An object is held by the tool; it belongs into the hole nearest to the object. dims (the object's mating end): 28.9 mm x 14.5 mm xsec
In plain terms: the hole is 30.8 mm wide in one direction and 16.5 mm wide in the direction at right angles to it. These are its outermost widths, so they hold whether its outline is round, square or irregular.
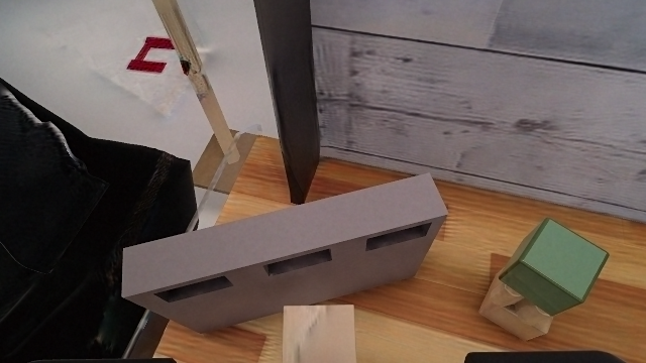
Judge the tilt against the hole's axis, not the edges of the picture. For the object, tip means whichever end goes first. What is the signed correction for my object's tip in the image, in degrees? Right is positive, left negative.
-13.3°
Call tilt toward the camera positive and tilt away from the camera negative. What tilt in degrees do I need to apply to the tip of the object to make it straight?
-4.4°
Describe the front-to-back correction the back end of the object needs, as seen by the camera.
Leaning toward the camera
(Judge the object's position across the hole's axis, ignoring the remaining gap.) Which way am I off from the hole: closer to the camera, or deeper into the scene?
Closer to the camera.
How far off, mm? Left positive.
-4 mm
